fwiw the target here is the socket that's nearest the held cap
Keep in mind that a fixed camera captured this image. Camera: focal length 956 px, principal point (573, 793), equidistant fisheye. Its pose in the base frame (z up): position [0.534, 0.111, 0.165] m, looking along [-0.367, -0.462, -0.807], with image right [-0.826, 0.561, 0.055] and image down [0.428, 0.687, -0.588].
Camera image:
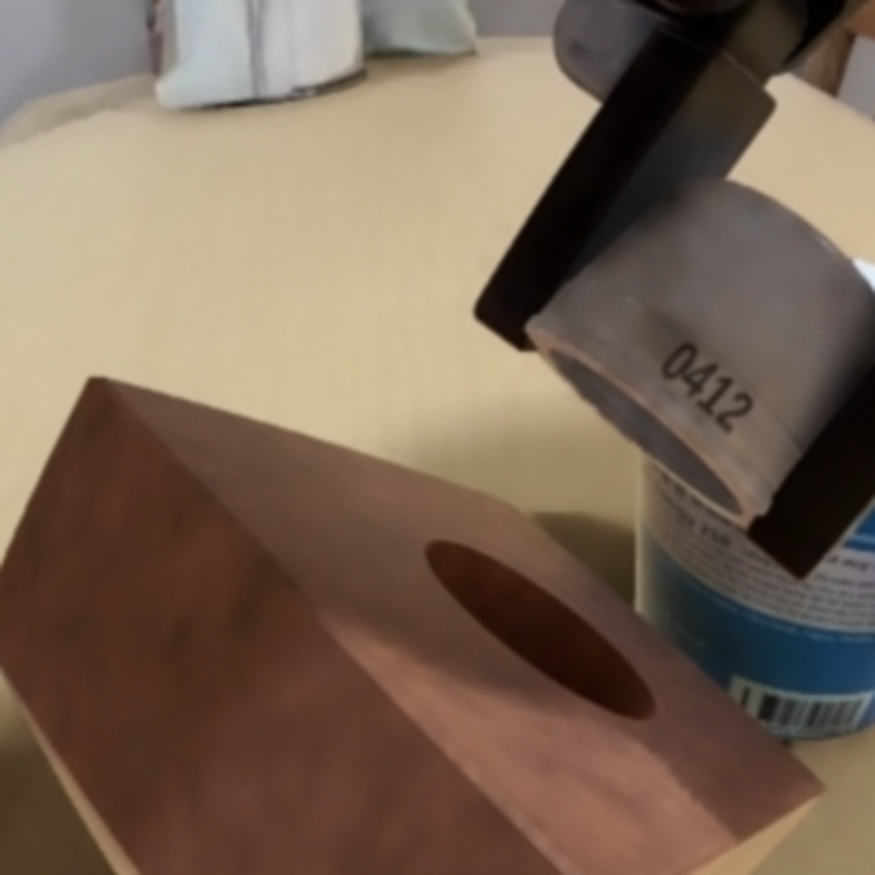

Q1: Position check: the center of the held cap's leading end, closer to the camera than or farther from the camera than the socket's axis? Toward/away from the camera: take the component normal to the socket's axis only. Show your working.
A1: Leading end at (645, 432), socket at (544, 625)
Gap along the axis ≈ 24.9 mm
Pushed straight in, it lands at (501, 621)
Its miss has a component of 22.3 px closer to the camera
Scale that way ≈ 2.24 px/mm
Offset = 22.3 / 2.24 = 10.0 mm
So: Closer
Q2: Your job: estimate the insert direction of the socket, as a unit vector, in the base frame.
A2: [0.67, 0.00, -0.74]
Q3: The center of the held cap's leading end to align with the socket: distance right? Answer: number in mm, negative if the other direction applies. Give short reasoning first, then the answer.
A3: Leading end at (645, 432), socket at (544, 625)
Gap along the axis ≈ 24.9 mm
Pushed straight in, it lands at (501, 621)
Its miss has a component of 36.2 px left
Scale that way ≈ 8.99 px/mm
Offset = 36.2 / 8.99 = 4.0 mm
So: 4.0
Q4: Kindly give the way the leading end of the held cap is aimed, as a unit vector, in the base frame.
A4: [0.78, 0.05, -0.63]
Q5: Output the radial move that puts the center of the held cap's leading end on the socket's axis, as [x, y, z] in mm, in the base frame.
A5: [-7.6, -3.1, -6.9]
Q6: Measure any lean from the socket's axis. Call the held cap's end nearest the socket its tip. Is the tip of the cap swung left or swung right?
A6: It's swung left.
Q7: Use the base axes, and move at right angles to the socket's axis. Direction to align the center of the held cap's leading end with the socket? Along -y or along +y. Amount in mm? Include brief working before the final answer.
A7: Move right ≈ 4.0 mm, along [-0.46, 0.78, -0.42]
Move farther from the camera ≈ 10.0 mm, along [-0.58, -0.62, -0.53]
y: 4.0 × 0.78 + 10.0 × -0.62 = -3.1 mm
So: -y, 3.1 mm
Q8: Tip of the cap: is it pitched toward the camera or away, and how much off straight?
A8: Toward, 9°
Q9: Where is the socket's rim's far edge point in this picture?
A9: (560, 600)
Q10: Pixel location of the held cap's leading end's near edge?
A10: (659, 411)
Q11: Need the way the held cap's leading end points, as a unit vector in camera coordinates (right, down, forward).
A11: [-0.65, 0.73, 0.20]
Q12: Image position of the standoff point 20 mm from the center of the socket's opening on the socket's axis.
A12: (650, 489)
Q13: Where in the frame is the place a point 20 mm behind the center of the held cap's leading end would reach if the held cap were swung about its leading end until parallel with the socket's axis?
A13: (767, 282)
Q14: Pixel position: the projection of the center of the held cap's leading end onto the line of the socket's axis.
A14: (677, 454)
